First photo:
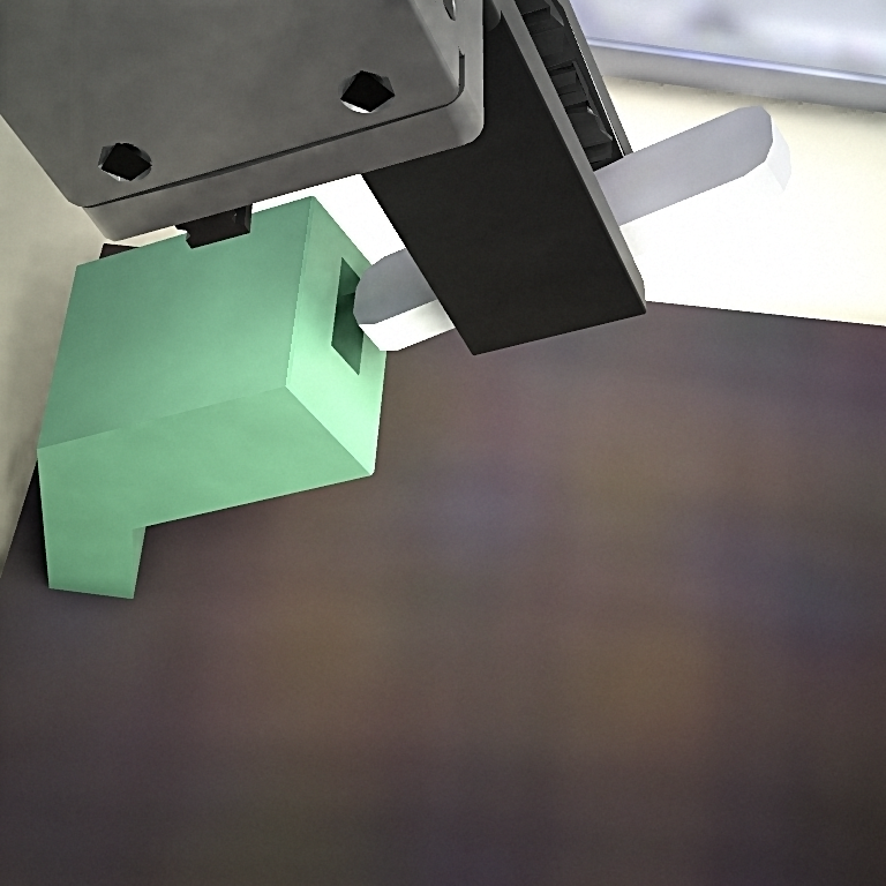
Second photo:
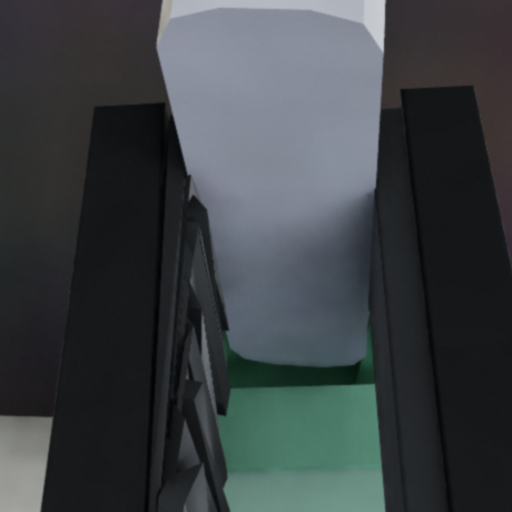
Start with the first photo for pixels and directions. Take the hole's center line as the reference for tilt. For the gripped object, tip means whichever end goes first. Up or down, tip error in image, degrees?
Down 6°

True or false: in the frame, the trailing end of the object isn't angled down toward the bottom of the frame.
True

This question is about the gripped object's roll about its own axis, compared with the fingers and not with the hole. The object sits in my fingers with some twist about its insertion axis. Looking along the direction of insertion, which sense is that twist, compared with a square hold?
Clockwise

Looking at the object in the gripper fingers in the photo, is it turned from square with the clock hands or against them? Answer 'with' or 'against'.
with

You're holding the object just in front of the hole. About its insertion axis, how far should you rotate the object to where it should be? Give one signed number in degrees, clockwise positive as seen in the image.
-7°

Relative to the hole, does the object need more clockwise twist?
No.

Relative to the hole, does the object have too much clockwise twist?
Yes.
